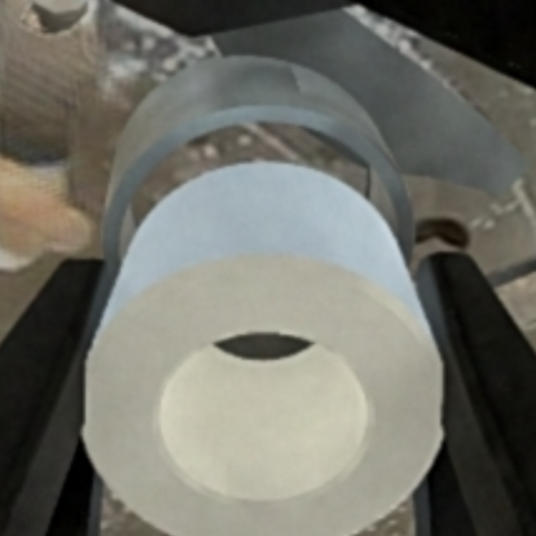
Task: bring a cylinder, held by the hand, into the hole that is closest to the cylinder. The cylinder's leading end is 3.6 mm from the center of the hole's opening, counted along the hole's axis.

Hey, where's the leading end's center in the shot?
(263, 289)
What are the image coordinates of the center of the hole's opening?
(260, 250)
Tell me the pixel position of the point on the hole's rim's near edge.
(240, 122)
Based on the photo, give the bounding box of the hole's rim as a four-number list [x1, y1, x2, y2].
[120, 121, 397, 361]
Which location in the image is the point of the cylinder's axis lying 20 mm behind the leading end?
(263, 364)
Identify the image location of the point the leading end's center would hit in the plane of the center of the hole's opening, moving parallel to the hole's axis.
(261, 275)
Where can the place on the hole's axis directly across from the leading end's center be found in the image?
(262, 264)
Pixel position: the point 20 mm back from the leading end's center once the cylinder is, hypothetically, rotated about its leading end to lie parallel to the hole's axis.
(277, 381)
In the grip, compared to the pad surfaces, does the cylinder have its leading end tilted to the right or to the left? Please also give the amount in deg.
0 degrees
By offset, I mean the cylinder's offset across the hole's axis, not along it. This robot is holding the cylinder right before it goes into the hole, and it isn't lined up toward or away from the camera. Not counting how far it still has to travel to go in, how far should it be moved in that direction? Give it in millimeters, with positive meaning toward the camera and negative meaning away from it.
+4 mm
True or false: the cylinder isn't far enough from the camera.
False
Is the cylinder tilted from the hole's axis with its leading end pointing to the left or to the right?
Right
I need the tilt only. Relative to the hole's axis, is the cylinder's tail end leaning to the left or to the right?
Left
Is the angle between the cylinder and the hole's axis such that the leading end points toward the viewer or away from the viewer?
Away
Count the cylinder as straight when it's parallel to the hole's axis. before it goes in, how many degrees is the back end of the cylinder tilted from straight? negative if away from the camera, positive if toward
+7°
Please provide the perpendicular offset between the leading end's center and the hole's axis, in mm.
4 mm
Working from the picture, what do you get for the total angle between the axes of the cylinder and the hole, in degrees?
8 degrees
